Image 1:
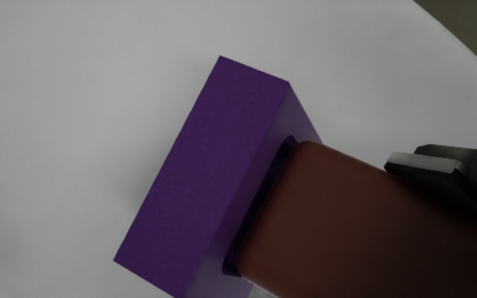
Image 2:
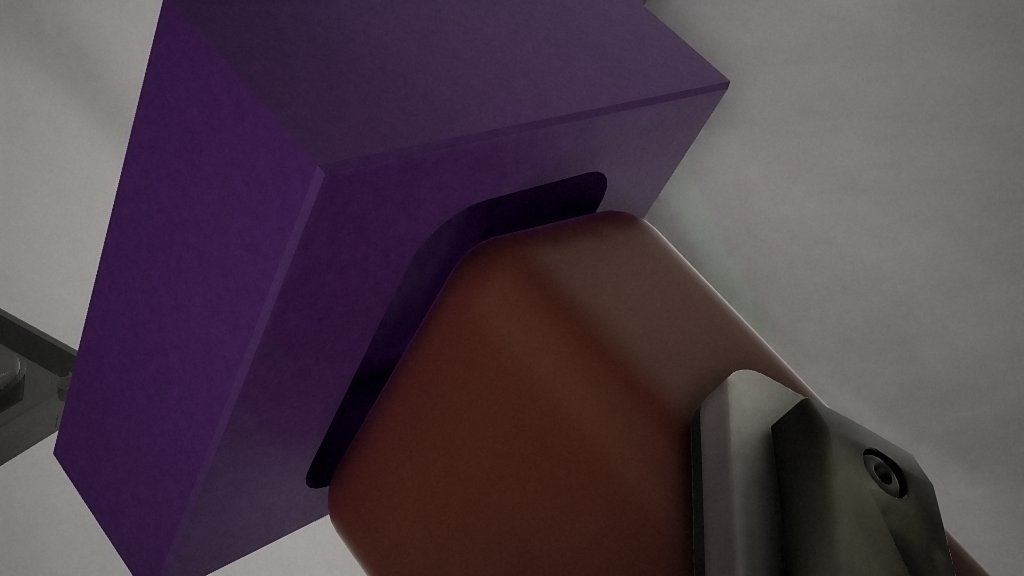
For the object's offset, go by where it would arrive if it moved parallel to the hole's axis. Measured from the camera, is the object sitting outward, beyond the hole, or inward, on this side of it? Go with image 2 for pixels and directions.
Inward
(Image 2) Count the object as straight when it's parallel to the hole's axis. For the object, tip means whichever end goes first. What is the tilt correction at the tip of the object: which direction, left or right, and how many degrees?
Left, 2°
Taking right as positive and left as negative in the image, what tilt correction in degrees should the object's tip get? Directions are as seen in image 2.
-2°
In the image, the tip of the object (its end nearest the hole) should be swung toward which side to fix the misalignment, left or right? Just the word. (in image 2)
left
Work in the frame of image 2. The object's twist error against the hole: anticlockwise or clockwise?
The twist error is clockwise.
